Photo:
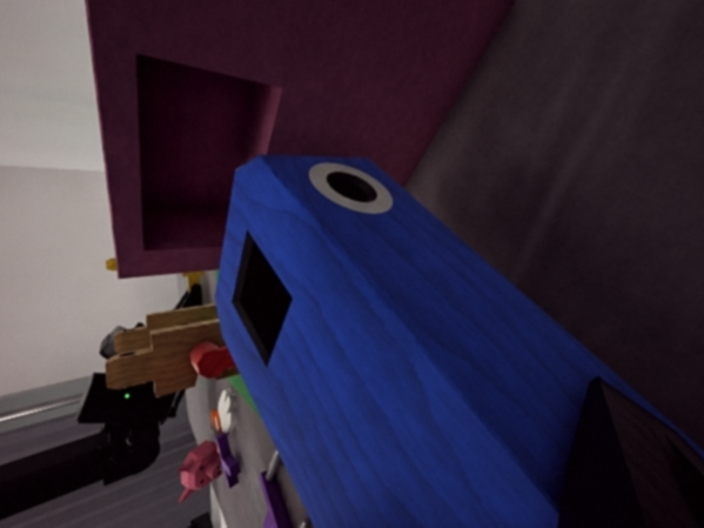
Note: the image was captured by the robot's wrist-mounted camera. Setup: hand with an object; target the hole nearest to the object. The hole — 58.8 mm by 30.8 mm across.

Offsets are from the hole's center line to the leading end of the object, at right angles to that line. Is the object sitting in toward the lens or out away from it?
out

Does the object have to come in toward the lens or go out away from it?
in

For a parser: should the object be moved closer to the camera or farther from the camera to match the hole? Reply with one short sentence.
It should be moved closer to the camera.

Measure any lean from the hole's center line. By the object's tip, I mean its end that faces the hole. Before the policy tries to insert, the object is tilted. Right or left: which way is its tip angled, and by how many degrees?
Left, 10.4 degrees

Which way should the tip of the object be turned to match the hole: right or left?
Right

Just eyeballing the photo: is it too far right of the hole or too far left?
It's too far right.
